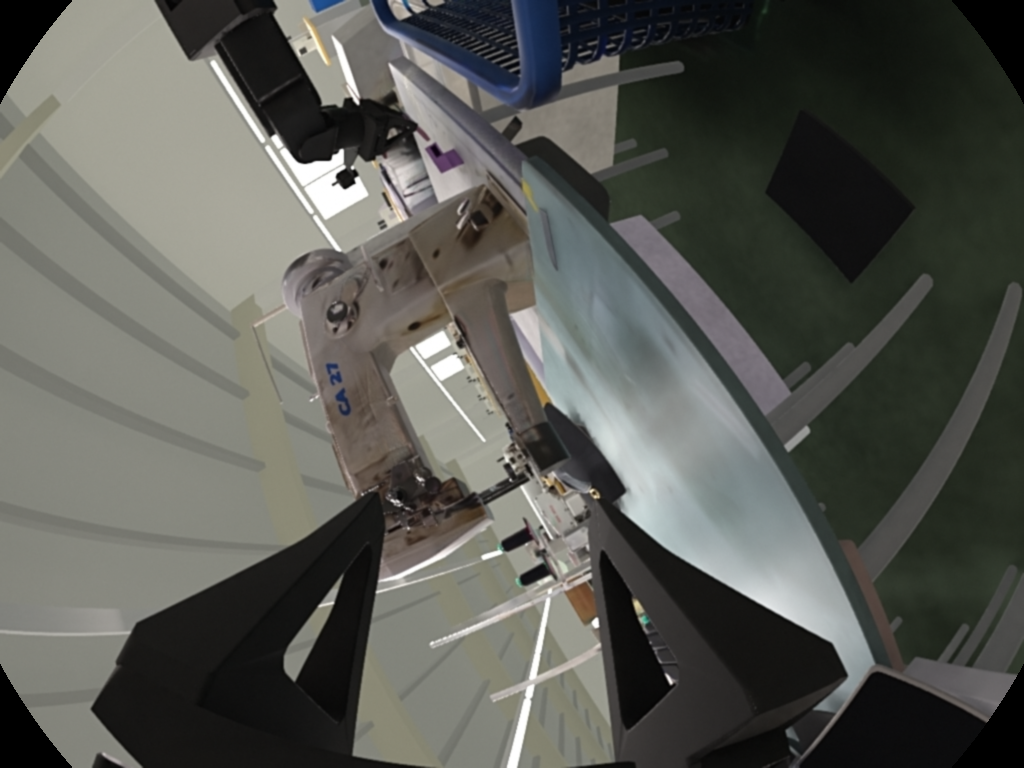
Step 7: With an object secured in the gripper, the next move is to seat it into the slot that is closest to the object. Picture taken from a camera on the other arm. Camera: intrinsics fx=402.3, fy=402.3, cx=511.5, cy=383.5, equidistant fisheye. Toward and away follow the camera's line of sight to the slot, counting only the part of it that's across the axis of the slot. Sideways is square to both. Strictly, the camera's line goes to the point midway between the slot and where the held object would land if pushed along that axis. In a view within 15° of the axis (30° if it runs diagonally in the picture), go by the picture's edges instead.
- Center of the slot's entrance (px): (435, 150)
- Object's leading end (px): (427, 138)
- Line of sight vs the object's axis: 45°
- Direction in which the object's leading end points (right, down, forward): [0.30, 0.00, 0.95]
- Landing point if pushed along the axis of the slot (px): (435, 150)
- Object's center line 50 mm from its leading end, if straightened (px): (415, 120)

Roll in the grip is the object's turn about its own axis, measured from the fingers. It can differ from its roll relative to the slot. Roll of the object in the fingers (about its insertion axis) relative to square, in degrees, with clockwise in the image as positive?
9°

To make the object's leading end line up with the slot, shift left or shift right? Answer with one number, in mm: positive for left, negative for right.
-0.2

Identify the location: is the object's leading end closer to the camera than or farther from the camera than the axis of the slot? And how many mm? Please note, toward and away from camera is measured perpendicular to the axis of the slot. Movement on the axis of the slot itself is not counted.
Can't tell exactly from this view: probably between 2.0 mm closer and 9.0 mm farther. A closer look or another angle would help.
